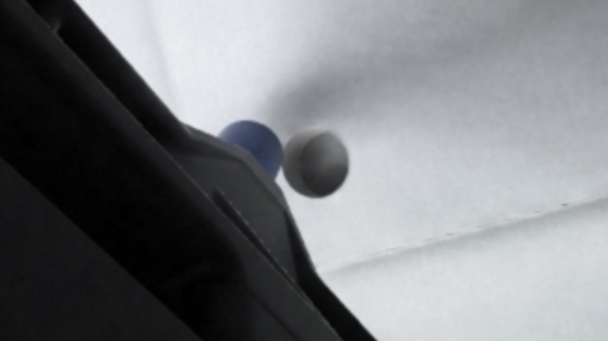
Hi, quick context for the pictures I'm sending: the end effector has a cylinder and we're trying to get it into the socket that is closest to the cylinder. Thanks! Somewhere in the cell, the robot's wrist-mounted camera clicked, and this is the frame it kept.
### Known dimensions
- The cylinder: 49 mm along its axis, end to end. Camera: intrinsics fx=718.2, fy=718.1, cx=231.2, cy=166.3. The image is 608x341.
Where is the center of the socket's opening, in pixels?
(314, 162)

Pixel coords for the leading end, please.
(248, 153)

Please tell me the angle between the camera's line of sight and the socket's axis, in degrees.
17°

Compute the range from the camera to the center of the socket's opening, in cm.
17.2 cm

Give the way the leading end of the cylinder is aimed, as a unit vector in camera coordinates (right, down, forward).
[0.20, -0.30, 0.93]

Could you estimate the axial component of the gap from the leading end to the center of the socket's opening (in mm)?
15 mm

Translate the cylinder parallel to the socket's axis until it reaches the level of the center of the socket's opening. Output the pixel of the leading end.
(270, 155)

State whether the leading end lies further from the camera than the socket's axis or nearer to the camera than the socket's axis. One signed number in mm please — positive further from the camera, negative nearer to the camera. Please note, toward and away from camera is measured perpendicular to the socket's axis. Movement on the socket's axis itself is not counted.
+11
